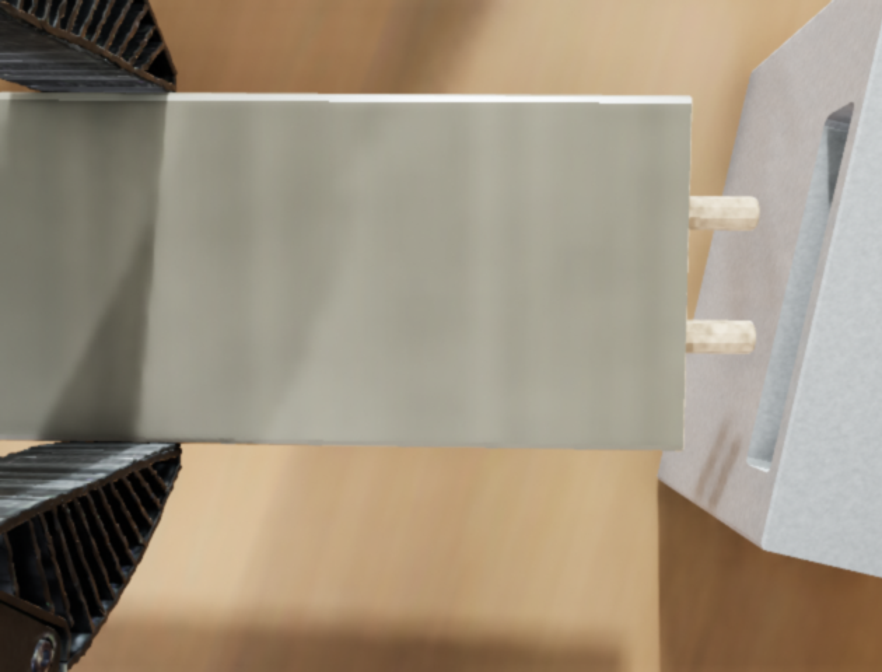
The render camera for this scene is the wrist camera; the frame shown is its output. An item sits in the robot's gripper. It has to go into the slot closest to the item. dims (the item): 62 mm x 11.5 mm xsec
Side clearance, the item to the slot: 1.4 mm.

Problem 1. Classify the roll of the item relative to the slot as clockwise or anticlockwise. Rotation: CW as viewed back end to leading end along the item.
Clockwise

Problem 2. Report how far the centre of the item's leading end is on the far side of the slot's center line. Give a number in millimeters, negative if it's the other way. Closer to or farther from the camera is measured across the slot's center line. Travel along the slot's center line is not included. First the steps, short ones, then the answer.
Leading end at (754, 275), slot at (798, 288)
Gap along the axis ≈ 7.1 mm
Pushed straight in, it lands at (793, 284)
Its miss has a component of 5.6 px further from the camera
Scale that way ≈ 1.73 px/mm
Offset = 5.6 / 1.73 = 3.2 mm
=> 3.2

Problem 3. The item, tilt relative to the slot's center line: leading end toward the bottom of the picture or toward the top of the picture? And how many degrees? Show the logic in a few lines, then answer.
Leading end at (754, 275)
50 mm back along its center line: (473, 272)
If it were straight, that would be at (481, 212)
The difference has a component of 60.8 px toward the bottom of the picture
At about 5.61 px/mm, that's 60.8 / 5.61 = 10.8 mm
Its back end leans asin(10.8 / 50) = 12° that way, so its leading end points toward the top of the picture
=> 12° up
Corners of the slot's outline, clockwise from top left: (826, 116), (856, 99), (769, 473), (745, 463)
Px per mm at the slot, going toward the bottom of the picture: 5.8
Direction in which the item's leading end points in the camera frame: [1.00, 0.01, -0.03]
